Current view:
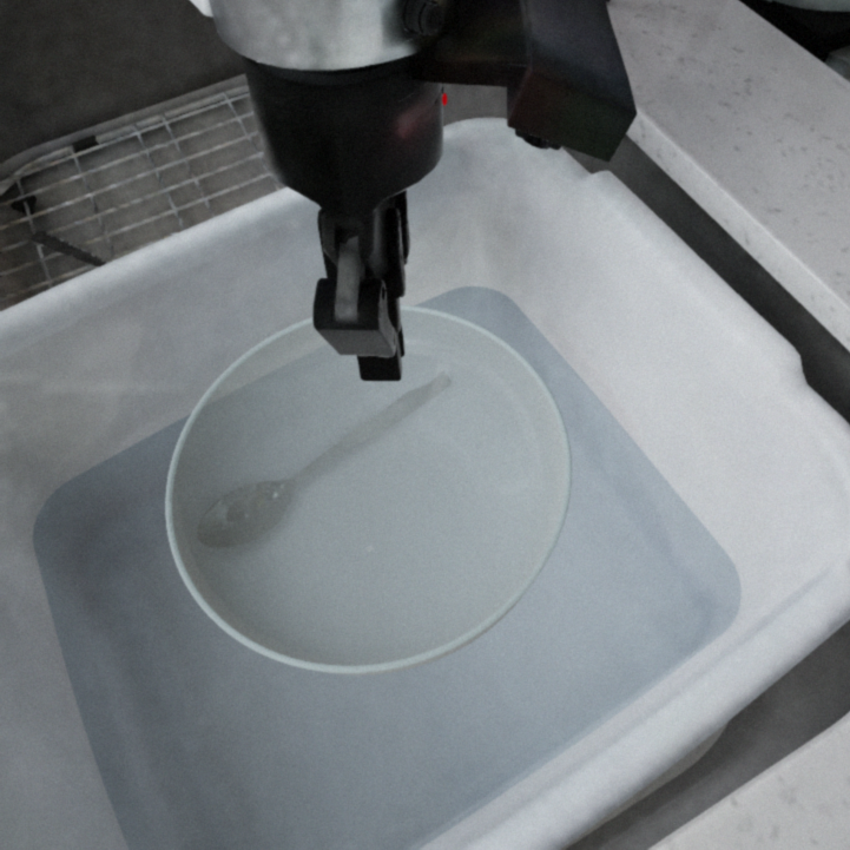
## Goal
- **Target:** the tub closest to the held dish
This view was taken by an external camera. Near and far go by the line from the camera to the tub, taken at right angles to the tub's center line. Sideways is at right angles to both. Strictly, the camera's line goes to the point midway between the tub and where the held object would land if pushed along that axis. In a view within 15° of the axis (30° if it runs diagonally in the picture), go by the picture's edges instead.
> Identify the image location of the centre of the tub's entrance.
(367, 545)
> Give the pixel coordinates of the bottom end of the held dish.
(387, 520)
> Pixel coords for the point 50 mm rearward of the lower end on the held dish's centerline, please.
(372, 478)
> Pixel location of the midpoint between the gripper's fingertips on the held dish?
(382, 364)
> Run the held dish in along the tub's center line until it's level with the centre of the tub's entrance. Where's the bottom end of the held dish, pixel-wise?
(388, 523)
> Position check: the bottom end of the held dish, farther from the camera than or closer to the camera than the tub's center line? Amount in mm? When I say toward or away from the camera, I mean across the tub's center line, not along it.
Farther, 8 mm
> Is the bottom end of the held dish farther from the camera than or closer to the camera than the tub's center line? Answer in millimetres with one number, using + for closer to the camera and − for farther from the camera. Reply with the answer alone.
-8
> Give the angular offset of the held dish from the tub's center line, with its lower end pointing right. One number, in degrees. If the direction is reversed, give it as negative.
1
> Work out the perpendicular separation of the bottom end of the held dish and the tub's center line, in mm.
17 mm
